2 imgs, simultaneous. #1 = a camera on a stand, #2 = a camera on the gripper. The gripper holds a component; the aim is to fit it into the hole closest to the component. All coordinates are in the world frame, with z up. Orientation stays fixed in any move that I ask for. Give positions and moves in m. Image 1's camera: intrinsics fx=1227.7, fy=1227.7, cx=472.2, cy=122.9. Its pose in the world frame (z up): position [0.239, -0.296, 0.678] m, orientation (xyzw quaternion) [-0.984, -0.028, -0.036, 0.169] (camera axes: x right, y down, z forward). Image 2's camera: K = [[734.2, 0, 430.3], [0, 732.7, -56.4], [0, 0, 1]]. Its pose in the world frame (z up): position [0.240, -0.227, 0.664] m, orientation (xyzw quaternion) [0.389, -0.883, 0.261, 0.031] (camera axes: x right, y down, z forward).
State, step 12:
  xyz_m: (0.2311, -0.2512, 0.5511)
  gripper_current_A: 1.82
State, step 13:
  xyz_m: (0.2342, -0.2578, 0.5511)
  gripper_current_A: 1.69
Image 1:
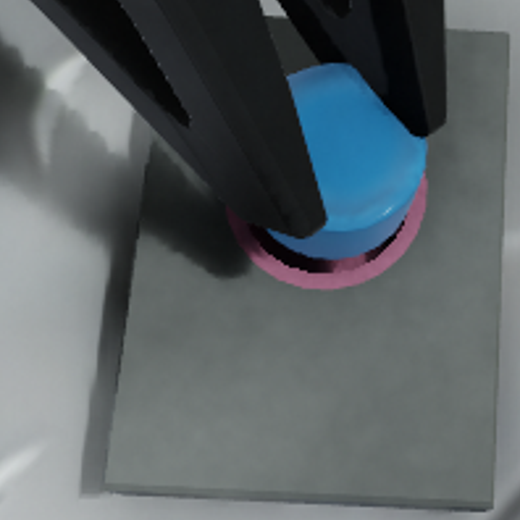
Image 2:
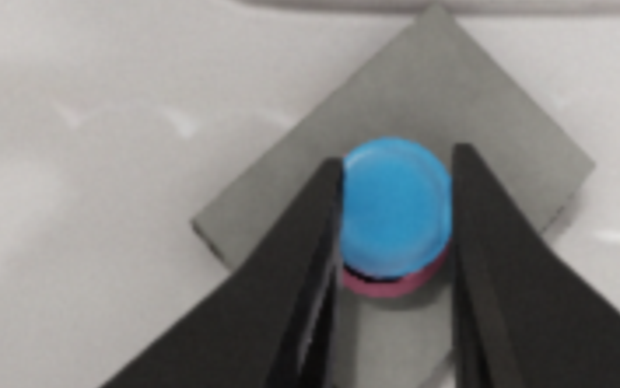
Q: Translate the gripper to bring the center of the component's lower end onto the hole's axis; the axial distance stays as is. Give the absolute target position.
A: (0.2336, -0.2580, 0.5511)

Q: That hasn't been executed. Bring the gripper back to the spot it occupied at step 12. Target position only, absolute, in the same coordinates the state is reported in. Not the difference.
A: (0.2311, -0.2512, 0.5511)
